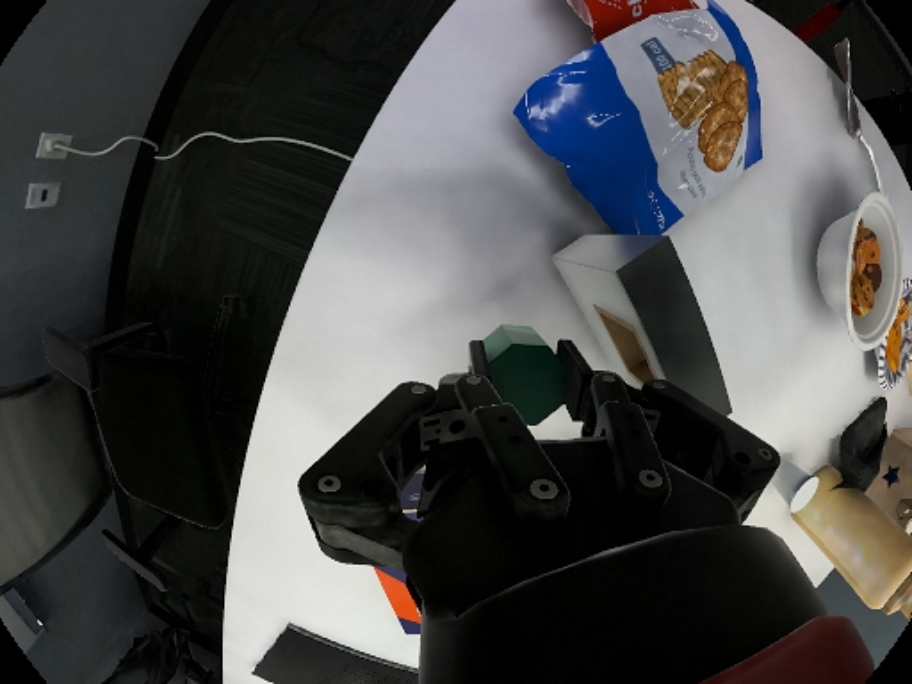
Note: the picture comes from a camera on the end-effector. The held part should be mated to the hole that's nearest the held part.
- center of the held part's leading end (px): (548, 346)
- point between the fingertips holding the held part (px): (519, 357)
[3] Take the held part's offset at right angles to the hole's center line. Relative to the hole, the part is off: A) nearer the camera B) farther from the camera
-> A
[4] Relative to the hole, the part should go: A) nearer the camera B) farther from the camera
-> B
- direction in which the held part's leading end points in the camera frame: [0.75, -0.64, -0.17]
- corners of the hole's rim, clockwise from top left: (598, 311), (633, 331), (664, 401), (628, 370)
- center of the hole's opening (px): (630, 354)
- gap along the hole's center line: 36.0 mm
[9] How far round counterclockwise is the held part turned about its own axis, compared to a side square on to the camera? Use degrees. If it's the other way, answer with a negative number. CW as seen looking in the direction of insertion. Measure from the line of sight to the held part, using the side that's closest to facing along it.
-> -21
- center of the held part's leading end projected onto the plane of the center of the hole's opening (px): (611, 305)
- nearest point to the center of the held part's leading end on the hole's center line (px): (574, 391)
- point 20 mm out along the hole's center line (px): (600, 374)
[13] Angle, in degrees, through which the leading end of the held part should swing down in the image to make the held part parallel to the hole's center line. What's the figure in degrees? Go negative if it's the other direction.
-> 7
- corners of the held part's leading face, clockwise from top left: (529, 323), (547, 343), (571, 374), (550, 349)
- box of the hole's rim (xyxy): [598, 311, 664, 401]
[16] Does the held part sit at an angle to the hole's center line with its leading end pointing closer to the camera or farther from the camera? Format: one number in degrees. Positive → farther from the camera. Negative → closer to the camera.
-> -2
